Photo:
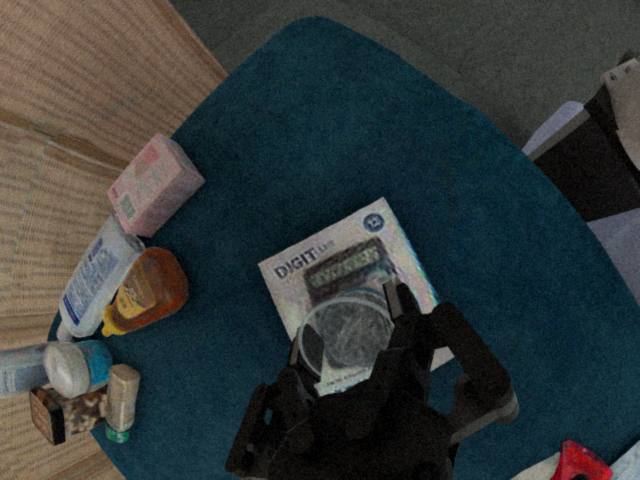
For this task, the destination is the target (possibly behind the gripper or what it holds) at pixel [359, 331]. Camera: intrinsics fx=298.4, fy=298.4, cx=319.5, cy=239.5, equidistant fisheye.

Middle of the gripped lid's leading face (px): x=350, y=339
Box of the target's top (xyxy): [317, 289, 401, 370]
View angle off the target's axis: 11°
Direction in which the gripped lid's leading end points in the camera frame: [0.21, -0.20, 0.96]
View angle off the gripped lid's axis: 31°
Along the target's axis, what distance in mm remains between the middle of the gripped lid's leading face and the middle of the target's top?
Unclear from nearly end-on: probably 22 to 43 mm. A look from the side would settle it.
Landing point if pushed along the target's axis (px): x=353, y=329
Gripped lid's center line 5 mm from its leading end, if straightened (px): x=350, y=341
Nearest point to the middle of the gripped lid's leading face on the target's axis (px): x=357, y=341
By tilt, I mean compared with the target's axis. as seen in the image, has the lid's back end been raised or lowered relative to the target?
it's been lowered.
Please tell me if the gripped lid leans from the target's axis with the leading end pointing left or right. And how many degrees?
Right, 3°
